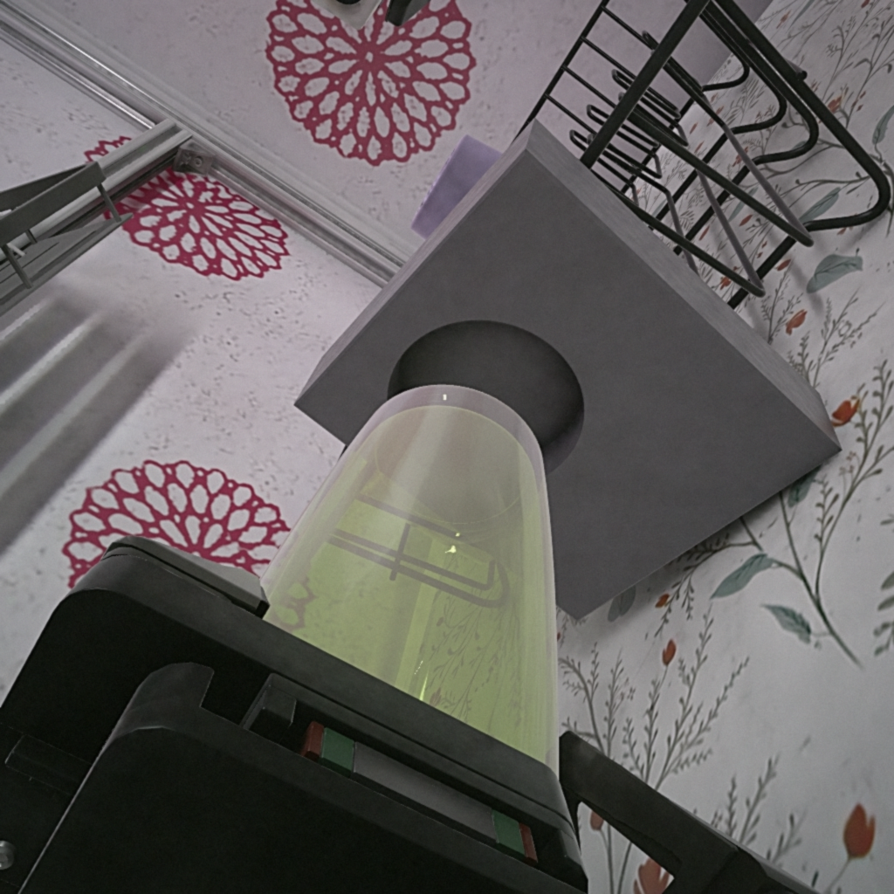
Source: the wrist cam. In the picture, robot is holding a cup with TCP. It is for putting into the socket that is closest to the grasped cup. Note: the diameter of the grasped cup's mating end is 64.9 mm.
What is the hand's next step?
Shift the cup 7 mm right and 4 mm towards the camera. Then slide it straight in.
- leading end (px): (451, 461)
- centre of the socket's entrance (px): (484, 410)
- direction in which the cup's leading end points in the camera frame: [0.16, -0.57, 0.81]
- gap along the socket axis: 29 mm
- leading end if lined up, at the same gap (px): (473, 457)
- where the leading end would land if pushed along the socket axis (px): (463, 414)
